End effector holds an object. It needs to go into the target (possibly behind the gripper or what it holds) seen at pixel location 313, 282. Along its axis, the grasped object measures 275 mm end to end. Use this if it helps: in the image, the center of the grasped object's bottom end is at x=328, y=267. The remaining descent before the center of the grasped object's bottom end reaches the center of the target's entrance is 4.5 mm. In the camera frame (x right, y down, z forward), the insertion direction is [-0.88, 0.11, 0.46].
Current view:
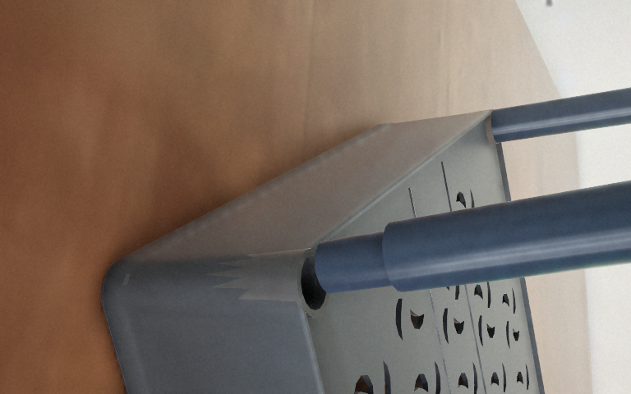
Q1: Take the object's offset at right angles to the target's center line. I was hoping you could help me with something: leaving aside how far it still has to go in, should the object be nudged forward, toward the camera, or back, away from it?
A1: back
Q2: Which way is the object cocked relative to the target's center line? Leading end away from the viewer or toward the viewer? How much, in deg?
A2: 2° away
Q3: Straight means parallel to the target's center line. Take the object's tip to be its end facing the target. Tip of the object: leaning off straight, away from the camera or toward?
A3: Away
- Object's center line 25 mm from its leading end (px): x=426, y=252
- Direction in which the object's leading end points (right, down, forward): [-0.86, 0.18, 0.48]
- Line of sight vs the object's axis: 61°
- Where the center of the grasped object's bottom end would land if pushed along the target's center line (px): x=311, y=268
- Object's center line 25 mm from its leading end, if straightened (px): x=428, y=259
